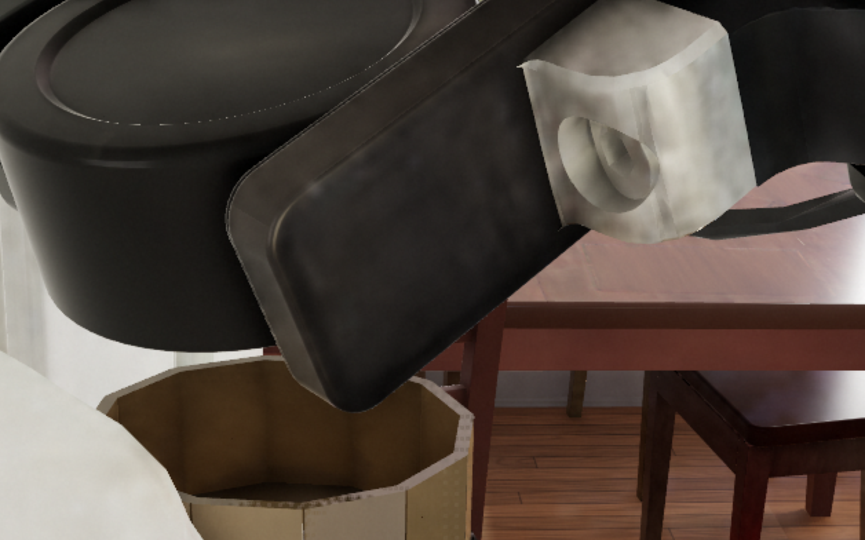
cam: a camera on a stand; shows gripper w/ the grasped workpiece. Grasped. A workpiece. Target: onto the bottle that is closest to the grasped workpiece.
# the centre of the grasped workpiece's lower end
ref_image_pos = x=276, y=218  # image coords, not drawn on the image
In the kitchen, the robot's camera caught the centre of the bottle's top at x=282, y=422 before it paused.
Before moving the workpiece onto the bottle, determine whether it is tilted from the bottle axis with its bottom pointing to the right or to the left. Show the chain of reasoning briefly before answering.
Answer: Bottom at x=276, y=218
10 mm back along its center line: x=252, y=122
If it were straight, that would be at x=275, y=112
The difference has a component of 22.9 px to the left
At about 11.12 px/mm, that's 22.9 / 11.12 = 2.1 mm
Its rear end leans asin(2.1 / 10) = 12° that way, so its bottom points to the right
Answer: Right
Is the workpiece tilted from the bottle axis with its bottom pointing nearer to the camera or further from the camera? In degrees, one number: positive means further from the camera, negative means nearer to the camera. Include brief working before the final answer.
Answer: If it were straight, the workpiece would be seen about 74° from end-on
It's seen about 62° from end-on
Its rear end leans 74 - 62 = 12° nearer to the camera, so its bottom points further from the camera
Answer: 12
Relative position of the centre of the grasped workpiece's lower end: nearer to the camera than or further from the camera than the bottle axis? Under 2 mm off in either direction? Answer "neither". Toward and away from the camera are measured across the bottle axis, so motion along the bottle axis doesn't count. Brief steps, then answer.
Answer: Bottom at x=276, y=218, bottle at x=282, y=422
Gap along the axis ≈ 20.6 mm
Pushed straight on, it lands at x=279, y=421
Its miss has a component of 1.7 px further from the camera
Scale that way ≈ 3.89 px/mm
Offset = 1.7 / 3.89 = 0.4 mm
Answer: neither
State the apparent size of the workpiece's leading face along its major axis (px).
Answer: 473 px
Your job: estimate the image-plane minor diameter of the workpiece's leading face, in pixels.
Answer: 227 px
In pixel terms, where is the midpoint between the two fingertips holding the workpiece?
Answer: x=104, y=236
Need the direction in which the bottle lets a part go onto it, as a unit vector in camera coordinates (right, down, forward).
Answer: [-0.05, 0.91, 0.42]
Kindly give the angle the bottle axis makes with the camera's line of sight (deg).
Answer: 67°
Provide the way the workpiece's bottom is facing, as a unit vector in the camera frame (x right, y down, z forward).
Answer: [0.12, 0.77, 0.62]
